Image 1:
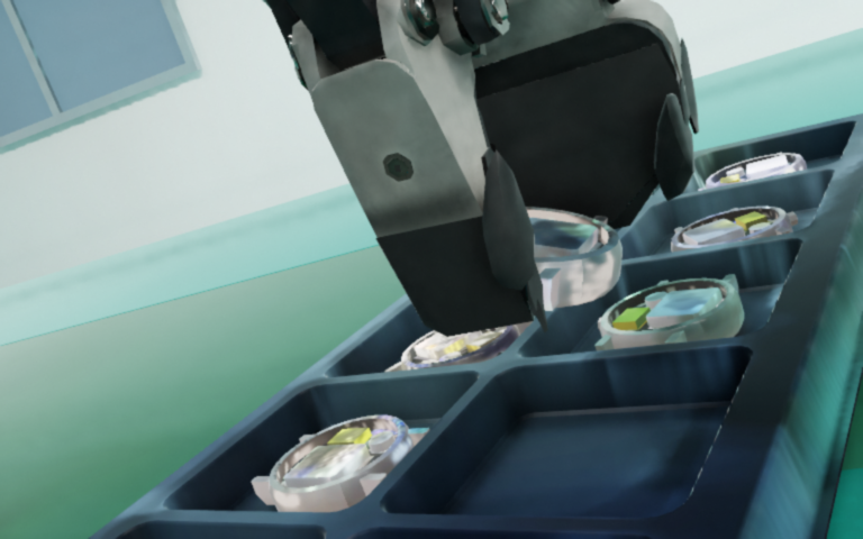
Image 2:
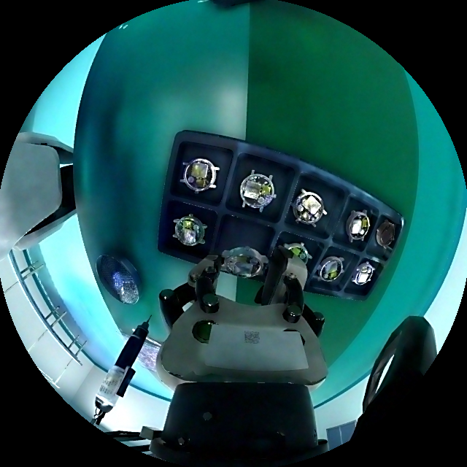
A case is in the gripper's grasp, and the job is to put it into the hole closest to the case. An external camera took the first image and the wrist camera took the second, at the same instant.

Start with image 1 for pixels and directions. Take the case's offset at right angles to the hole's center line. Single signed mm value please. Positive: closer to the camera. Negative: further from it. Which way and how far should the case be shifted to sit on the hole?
2.8
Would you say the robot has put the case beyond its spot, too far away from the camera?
Yes
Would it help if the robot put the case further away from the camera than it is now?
No
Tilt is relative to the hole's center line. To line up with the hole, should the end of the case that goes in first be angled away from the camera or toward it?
toward
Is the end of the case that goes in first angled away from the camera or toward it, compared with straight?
away
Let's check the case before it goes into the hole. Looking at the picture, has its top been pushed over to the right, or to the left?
Right
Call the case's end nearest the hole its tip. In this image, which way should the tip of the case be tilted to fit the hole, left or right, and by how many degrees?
Right, 20 degrees
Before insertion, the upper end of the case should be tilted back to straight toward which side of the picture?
Left
